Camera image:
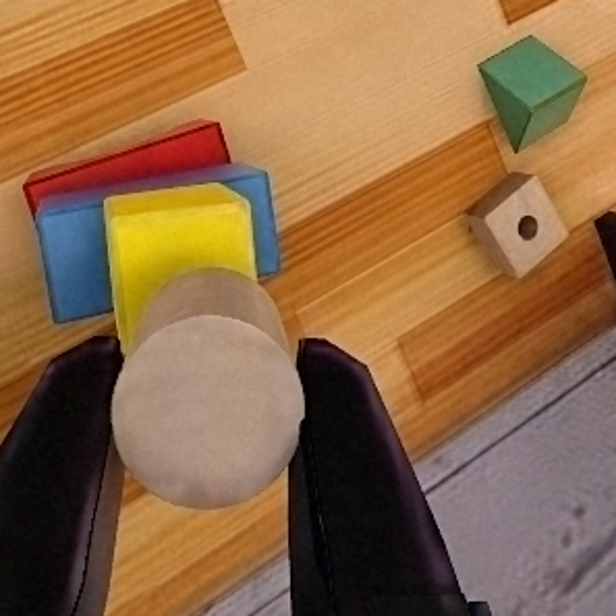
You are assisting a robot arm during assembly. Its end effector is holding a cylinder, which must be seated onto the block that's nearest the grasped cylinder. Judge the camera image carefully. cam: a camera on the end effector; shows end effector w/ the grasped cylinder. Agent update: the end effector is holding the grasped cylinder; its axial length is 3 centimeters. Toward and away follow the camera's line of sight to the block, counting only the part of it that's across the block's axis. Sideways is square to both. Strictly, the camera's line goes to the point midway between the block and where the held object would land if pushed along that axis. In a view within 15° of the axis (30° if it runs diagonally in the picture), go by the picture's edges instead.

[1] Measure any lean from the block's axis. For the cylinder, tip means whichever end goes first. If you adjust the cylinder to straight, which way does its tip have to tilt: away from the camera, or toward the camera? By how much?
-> Toward the camera, 8 degrees
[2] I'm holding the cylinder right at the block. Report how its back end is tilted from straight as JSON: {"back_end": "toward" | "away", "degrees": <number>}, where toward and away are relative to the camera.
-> {"back_end": "toward", "degrees": 8}
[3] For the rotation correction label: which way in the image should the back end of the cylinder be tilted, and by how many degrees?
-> Right, 10°
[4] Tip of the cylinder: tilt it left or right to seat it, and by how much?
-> Left by 10°
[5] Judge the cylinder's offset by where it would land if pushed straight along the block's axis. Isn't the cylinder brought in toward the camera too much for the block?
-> No
